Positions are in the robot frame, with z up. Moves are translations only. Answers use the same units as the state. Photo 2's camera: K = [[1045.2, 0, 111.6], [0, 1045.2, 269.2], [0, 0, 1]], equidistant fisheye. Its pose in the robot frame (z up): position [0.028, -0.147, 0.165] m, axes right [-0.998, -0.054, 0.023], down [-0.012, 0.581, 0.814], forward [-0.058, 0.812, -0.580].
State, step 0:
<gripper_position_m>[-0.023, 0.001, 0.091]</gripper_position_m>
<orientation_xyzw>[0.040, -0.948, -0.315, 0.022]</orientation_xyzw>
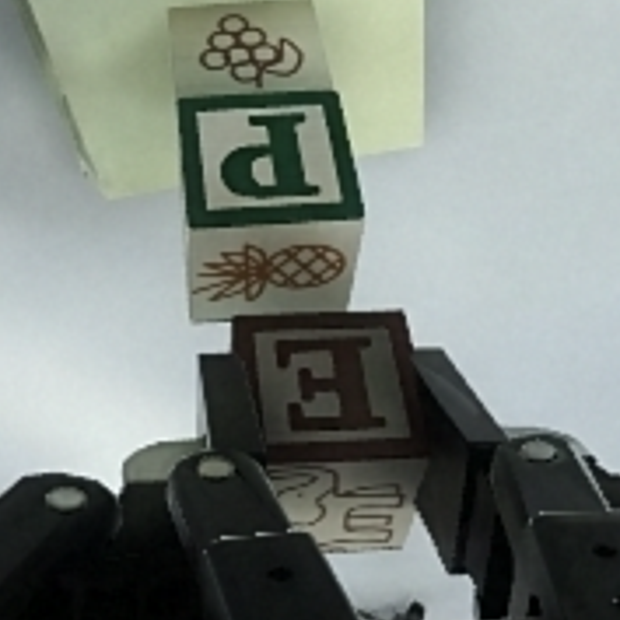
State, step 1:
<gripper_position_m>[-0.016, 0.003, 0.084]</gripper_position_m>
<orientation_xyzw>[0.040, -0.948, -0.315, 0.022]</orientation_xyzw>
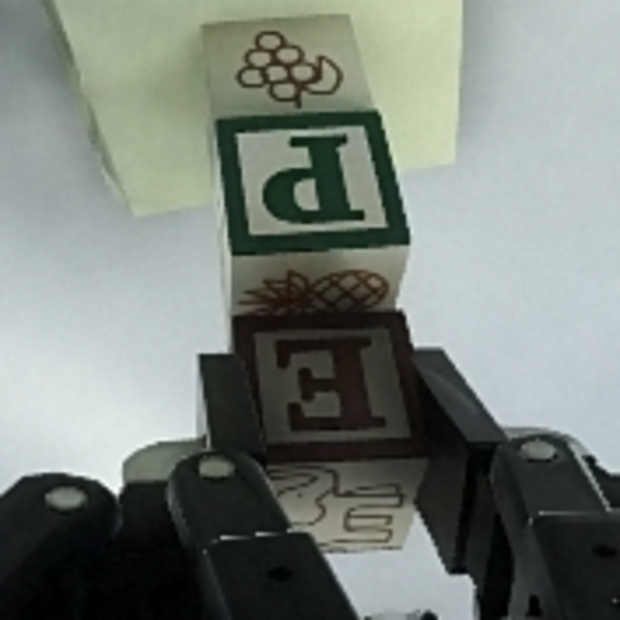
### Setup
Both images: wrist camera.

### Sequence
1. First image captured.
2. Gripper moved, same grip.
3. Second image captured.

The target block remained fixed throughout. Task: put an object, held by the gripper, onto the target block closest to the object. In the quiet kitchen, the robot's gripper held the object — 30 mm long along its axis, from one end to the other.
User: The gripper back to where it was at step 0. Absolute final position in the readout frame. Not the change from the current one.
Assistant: [-0.023, 0.001, 0.091]
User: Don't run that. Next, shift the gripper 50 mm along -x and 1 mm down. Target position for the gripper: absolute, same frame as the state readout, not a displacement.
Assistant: [-0.066, 0.003, 0.083]
